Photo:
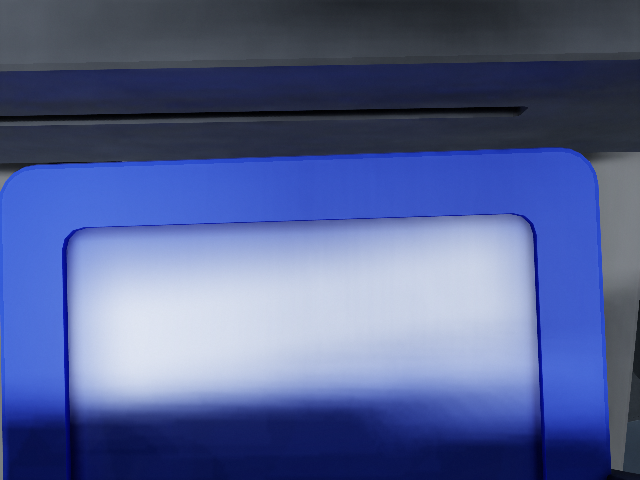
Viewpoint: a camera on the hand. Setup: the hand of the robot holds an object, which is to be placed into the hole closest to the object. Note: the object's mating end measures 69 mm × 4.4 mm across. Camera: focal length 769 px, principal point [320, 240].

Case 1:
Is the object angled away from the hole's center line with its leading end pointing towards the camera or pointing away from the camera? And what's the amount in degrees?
Towards, 2°

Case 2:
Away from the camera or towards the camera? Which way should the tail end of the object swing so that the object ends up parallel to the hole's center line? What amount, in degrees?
Towards, 2°

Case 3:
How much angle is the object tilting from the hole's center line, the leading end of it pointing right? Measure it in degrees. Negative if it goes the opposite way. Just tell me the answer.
-1

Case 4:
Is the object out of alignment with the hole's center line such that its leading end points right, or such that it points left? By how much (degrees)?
Left, 1°

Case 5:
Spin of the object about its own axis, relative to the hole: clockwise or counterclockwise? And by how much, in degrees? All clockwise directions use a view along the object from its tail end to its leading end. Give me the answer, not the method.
Counterclockwise, 1°

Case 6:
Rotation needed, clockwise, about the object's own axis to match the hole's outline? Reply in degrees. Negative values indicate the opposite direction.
1

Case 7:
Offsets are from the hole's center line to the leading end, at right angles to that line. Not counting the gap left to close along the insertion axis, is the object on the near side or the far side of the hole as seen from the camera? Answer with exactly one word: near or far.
near

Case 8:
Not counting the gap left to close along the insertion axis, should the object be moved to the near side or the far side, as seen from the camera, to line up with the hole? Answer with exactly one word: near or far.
far
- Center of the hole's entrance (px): [245, 117]
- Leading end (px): [296, 157]
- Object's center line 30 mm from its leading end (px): [304, 415]
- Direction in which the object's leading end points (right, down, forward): [-0.03, -1.00, 0.04]
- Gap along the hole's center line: 6 mm
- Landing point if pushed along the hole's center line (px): [295, 103]
